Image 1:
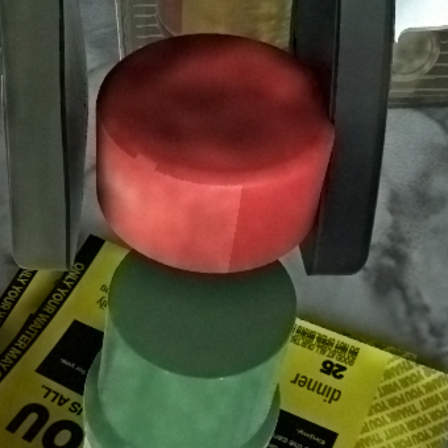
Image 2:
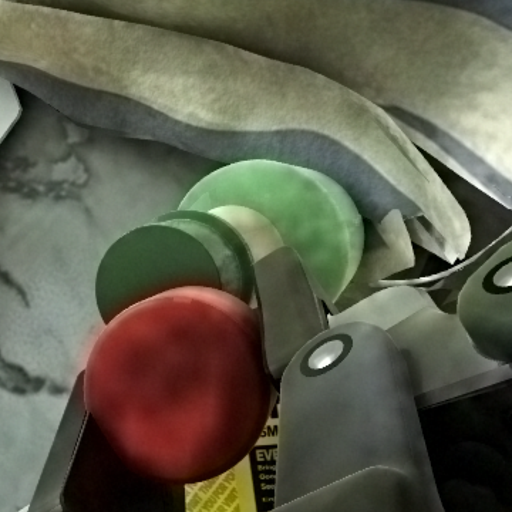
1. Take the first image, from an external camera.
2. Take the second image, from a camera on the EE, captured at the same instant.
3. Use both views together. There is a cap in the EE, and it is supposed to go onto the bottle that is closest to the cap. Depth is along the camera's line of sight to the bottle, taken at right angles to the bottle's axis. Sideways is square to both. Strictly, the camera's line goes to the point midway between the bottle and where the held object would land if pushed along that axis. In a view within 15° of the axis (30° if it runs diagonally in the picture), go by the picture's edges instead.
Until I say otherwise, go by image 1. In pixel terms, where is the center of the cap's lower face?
[208, 188]
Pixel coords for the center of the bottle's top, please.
[204, 296]
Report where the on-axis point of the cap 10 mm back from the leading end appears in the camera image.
[215, 119]
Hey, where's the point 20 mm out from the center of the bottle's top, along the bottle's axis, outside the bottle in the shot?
[224, 152]
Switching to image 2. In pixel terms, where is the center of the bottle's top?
[156, 290]
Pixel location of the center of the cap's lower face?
[195, 370]
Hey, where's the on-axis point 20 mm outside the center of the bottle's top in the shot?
[114, 310]
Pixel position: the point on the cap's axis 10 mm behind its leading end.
[178, 387]
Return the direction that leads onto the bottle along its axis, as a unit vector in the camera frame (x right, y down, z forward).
[0.19, 0.00, 0.98]
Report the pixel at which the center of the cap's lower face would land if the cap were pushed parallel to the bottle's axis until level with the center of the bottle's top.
[199, 366]
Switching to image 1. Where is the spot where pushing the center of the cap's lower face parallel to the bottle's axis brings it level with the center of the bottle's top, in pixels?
[206, 206]
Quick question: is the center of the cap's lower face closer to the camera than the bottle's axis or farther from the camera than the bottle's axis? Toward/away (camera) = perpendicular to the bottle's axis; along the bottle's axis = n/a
Farther
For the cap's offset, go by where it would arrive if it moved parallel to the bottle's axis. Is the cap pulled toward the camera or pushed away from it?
pushed
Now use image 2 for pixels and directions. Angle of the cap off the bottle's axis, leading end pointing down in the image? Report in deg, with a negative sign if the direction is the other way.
0
